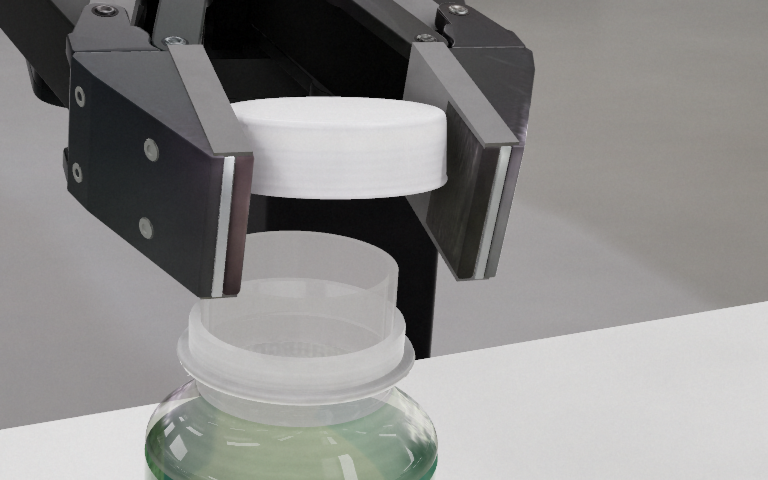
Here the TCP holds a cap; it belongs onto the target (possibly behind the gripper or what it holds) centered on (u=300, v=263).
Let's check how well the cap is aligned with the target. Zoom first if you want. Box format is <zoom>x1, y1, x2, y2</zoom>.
<zoom>110, 20, 540, 450</zoom>
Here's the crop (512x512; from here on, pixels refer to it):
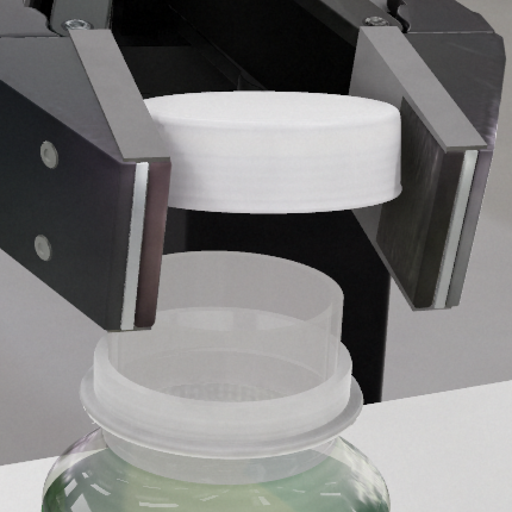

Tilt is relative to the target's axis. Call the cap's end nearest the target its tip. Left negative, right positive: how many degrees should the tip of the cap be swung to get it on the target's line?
-2°

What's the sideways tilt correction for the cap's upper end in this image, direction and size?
Right, 2°

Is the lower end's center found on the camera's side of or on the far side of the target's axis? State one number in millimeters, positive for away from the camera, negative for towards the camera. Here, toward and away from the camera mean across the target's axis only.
-5

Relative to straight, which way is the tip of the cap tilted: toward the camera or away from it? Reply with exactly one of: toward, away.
toward
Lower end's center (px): (263, 189)
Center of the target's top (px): (226, 290)
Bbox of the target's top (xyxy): [108, 250, 343, 335]
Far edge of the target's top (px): (229, 250)
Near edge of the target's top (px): (223, 335)
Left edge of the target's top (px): (107, 284)
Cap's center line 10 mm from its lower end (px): (263, 119)
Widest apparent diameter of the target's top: 235 px
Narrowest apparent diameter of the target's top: 84 px
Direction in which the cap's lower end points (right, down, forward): [-0.01, 0.98, 0.20]
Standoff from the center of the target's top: 18 mm
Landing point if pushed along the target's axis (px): (257, 305)
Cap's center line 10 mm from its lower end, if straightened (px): (266, 121)
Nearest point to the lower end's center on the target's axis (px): (231, 176)
